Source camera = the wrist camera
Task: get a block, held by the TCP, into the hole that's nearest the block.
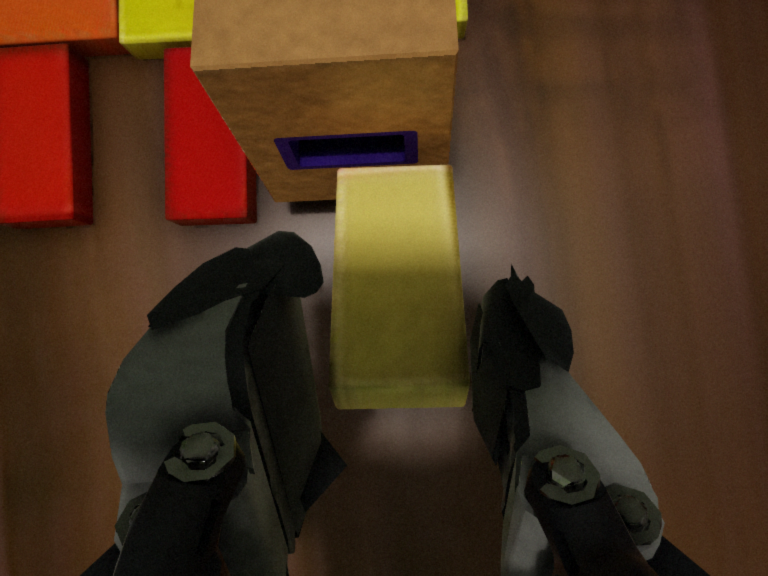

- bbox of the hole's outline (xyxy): [287, 134, 405, 166]

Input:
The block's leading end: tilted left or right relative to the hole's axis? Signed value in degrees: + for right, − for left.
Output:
1

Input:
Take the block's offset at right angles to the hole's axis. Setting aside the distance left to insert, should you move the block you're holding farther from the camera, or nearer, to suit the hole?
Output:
Farther

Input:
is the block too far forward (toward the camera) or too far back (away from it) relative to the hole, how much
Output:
too far forward, 1.2 mm
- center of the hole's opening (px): [348, 151]

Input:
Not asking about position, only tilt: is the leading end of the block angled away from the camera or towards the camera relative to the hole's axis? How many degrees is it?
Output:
away, 15°

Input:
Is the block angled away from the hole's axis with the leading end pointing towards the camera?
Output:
no
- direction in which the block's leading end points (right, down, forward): [-0.01, -0.87, 0.50]
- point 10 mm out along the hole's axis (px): [349, 185]
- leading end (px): [395, 182]
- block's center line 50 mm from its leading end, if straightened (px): [401, 371]
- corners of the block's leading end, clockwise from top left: [336, 166], [452, 162], [449, 198], [342, 201]

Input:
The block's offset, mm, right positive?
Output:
12.3 mm

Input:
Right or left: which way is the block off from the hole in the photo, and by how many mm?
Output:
Right, 12.3 mm
